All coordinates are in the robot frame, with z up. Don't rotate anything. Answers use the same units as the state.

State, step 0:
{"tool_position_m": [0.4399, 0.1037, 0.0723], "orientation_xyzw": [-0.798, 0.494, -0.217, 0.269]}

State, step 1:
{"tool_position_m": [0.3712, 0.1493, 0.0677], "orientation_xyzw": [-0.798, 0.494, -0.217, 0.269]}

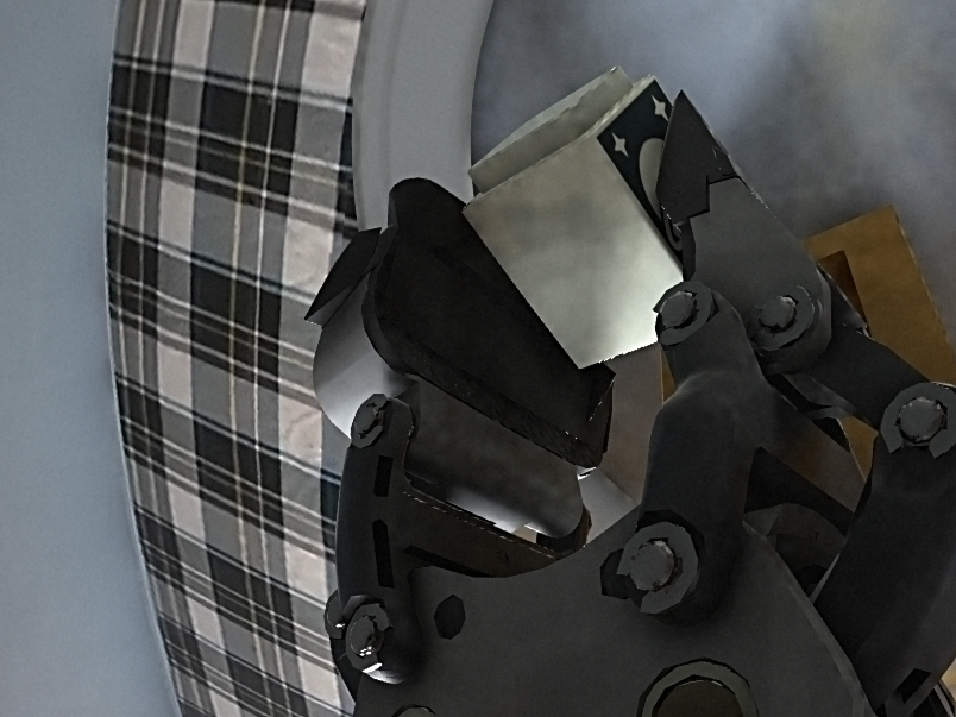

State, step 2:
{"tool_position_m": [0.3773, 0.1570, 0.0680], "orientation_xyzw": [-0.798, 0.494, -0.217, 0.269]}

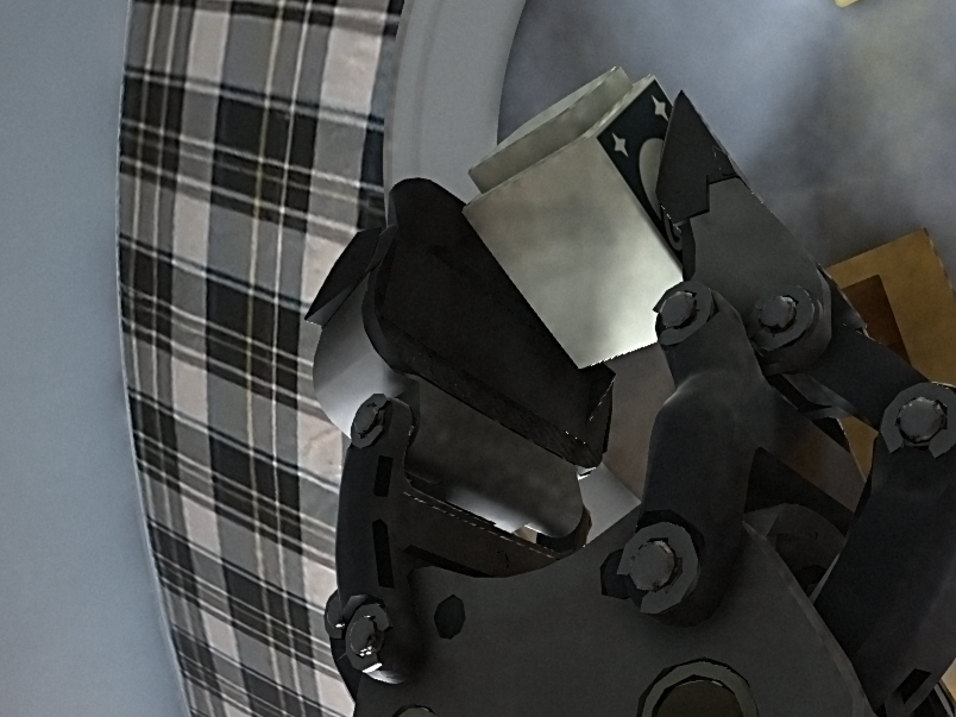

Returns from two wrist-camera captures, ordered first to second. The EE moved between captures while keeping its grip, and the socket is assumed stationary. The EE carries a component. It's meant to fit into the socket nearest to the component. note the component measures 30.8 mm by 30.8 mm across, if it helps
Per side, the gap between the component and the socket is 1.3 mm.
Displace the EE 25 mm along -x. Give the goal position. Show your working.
Now at [0.3773, 0.1570, 0.0680]
Move by [-0.0250, 0.0000, 0.0000]
x: 0.3773 - 0.0250 = 0.3523
y: 0.1570 + 0.0000 = 0.1570
z: 0.0680 + 0.0000 = 0.0680
Final answer: [0.3523, 0.1570, 0.0680]
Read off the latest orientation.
[-0.798, 0.494, -0.217, 0.269]
